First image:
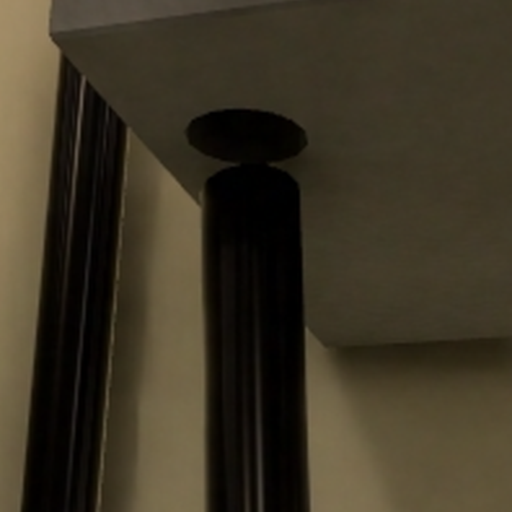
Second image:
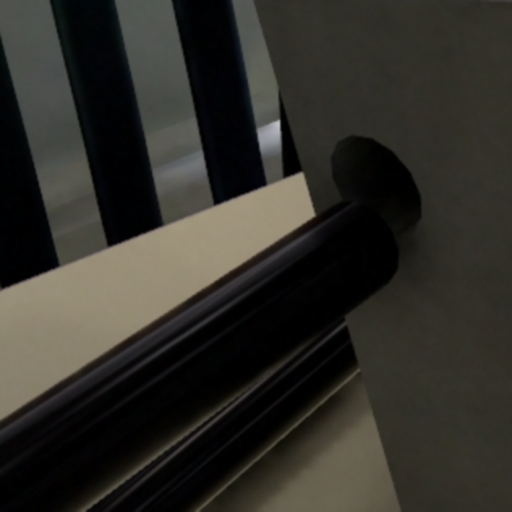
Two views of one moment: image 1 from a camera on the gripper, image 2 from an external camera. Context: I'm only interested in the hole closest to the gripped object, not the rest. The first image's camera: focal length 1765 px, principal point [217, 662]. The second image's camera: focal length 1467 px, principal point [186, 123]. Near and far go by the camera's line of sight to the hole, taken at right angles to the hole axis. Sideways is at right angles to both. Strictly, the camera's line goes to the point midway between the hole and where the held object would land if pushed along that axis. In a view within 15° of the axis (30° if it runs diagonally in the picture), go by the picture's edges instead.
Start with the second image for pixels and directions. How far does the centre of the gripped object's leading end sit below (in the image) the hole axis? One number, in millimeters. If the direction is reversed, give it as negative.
4

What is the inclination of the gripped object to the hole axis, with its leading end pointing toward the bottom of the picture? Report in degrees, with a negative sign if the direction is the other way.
3

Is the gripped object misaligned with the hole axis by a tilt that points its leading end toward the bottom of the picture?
Yes

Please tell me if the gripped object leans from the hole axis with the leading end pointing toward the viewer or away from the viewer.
Away

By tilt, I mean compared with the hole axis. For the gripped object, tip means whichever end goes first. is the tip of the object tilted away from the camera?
yes

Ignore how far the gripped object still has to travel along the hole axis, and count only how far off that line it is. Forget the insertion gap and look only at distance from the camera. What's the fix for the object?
Move it toward the camera.
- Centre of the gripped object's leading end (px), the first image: [250, 194]
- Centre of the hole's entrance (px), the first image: [246, 137]
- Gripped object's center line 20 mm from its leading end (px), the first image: [254, 346]
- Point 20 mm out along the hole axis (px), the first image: [235, 309]
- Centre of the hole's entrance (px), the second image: [375, 186]
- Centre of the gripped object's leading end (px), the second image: [358, 245]
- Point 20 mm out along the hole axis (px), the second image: [263, 273]
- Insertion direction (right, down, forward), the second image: [0.70, -0.46, 0.55]
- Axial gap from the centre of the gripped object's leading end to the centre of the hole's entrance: 4 mm
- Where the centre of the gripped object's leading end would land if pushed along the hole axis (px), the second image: [378, 229]
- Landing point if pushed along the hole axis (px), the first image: [252, 162]

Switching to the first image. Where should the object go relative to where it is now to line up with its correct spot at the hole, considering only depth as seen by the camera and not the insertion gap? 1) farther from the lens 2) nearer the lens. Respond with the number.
2

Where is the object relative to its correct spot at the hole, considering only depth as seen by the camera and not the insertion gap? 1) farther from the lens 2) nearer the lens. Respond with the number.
1
